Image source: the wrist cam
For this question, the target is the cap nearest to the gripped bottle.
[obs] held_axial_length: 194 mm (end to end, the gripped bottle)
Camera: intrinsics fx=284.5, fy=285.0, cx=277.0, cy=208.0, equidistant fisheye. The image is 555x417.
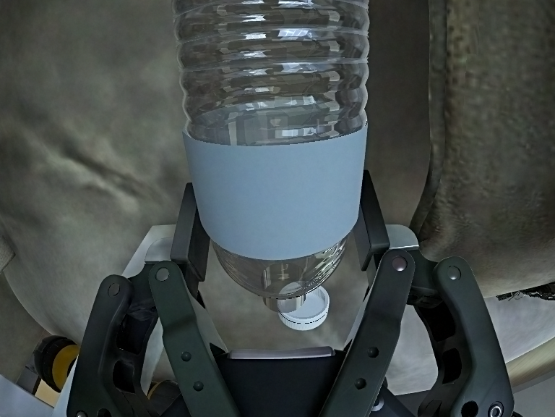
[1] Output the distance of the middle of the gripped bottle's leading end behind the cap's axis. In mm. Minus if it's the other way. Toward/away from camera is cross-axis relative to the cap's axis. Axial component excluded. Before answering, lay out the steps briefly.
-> Leading end at [284, 296], cap at [303, 299]
Gap along the axis ≈ 1.2 mm
Pushed straight in, it lands at [284, 297]
Its miss has a component of 1.9 px away from the viewer
Scale that way ≈ 1.42 px/mm
Offset = 1.9 / 1.42 = 1.3 mm
=> 1.3

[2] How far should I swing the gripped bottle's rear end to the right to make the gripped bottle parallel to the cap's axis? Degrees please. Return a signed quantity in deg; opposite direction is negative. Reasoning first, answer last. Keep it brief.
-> Leading end at [284, 296]
50 mm back along its center line: [280, 218]
If it were straight, that would be at [279, 218]
The difference has a component of 0.3 px to the right
At about 2.36 px/mm, that's 0.3 / 2.36 = 0.1 mm
Its rear end leans asin(0.1 / 50) = 0° that way
=> 0

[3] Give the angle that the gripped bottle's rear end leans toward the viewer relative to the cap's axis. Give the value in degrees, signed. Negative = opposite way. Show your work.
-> Leading end at [284, 296]
50 mm back along its center line: [280, 218]
If it were straight, that would be at [279, 218]
The difference has a component of 0.3 px away from the viewer
At about 1.33 px/mm, that's 0.3 / 1.33 = 0.2 mm
Its rear end leans asin(0.2 / 50) = 0° that way
=> 0
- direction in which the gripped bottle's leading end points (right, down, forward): [0.05, 0.85, 0.53]
